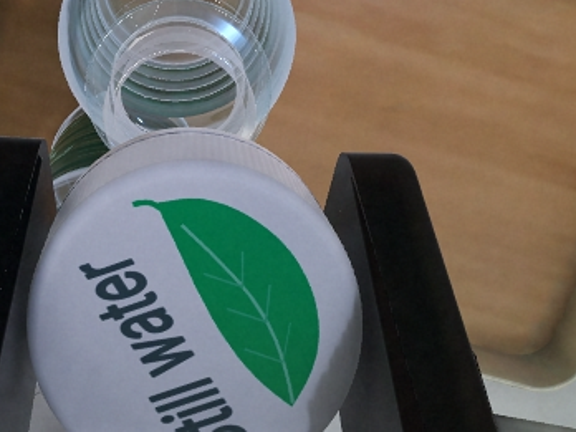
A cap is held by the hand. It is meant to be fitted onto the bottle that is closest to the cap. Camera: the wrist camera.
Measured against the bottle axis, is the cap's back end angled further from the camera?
No
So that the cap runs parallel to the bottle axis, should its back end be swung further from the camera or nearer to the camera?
Further
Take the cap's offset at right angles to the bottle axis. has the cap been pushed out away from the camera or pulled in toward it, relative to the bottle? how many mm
pushed out away from the camera, 5.9 mm
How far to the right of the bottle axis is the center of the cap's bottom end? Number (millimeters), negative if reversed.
0.4
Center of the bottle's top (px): (179, 117)
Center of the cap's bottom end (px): (189, 269)
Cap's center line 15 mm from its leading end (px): (194, 328)
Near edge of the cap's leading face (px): (182, 126)
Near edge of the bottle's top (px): (175, 41)
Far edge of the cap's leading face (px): (195, 409)
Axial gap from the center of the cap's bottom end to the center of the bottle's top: 36.8 mm
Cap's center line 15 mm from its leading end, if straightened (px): (193, 354)
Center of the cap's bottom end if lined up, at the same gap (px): (183, 221)
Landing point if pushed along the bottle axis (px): (183, 151)
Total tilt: 9 degrees
